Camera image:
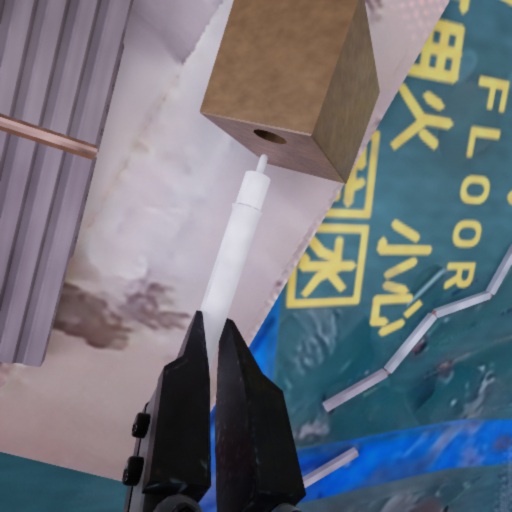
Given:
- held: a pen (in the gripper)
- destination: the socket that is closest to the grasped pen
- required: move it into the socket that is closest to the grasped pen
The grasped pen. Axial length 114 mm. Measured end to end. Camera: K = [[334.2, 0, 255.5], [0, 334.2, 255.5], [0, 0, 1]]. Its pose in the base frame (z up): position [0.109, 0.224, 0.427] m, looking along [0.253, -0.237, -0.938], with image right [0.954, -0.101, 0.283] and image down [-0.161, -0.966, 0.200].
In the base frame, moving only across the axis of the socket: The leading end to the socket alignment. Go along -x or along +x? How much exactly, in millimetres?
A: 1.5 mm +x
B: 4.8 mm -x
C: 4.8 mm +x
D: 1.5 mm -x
D
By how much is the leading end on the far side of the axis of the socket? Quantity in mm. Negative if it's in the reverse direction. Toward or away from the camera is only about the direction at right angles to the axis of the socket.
5.0
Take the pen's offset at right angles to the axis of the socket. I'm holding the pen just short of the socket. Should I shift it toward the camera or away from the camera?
I should shift it toward the camera.
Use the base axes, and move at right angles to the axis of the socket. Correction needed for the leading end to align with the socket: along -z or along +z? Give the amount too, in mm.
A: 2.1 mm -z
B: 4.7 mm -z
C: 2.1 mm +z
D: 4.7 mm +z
D
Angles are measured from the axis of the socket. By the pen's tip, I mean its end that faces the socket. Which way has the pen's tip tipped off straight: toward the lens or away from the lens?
Away from the lens, by 9°.
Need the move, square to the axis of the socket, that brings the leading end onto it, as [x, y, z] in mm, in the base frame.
[-1.5, 0.7, 4.7]
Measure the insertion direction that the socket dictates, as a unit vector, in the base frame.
[0.43, 0.90, 0.00]
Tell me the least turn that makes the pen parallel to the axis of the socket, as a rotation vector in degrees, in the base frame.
[8, -4, 2]
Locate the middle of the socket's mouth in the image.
(270, 136)
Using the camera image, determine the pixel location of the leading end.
(265, 154)
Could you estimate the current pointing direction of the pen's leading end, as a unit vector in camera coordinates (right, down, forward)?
[0.31, -0.95, 0.05]
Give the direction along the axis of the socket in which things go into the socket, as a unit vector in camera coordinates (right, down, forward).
[0.32, -0.94, -0.10]
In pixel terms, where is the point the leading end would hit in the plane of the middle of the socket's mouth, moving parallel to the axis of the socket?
(269, 140)
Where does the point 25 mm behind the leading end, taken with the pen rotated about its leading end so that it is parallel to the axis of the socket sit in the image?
(243, 219)
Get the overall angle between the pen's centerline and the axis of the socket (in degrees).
9°
